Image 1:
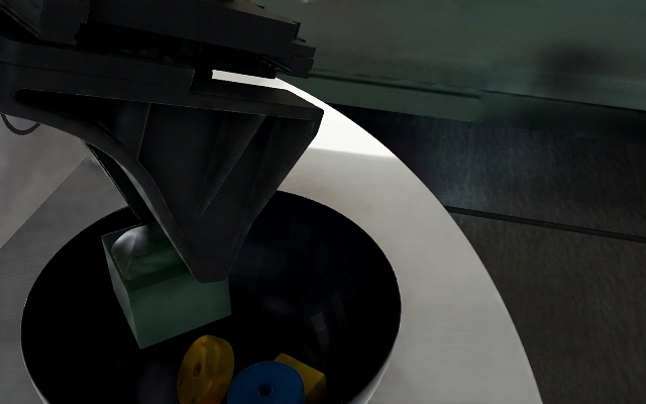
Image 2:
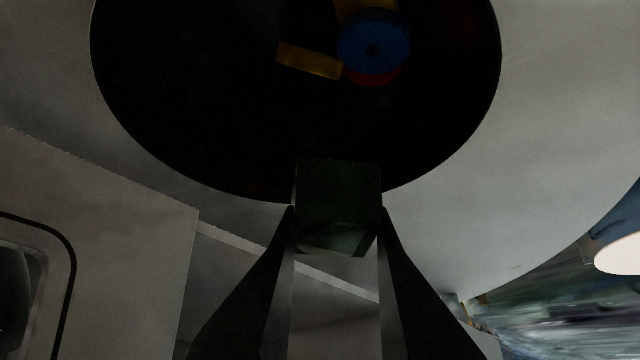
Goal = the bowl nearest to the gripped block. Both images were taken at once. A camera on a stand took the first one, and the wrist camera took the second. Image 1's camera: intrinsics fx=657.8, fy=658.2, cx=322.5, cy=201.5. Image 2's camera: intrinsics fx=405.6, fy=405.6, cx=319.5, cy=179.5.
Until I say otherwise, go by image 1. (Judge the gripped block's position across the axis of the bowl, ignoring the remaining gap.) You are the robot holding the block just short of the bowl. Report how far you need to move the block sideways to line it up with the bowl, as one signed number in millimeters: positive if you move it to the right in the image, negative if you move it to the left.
+19.9 mm
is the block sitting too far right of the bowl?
no
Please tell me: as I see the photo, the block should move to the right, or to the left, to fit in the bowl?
To the right
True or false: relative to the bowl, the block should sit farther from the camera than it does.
True
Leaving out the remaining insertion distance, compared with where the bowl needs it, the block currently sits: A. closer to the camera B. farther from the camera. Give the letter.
A
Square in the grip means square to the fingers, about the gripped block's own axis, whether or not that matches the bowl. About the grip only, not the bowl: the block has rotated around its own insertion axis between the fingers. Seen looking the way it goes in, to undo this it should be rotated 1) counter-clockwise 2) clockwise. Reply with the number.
1
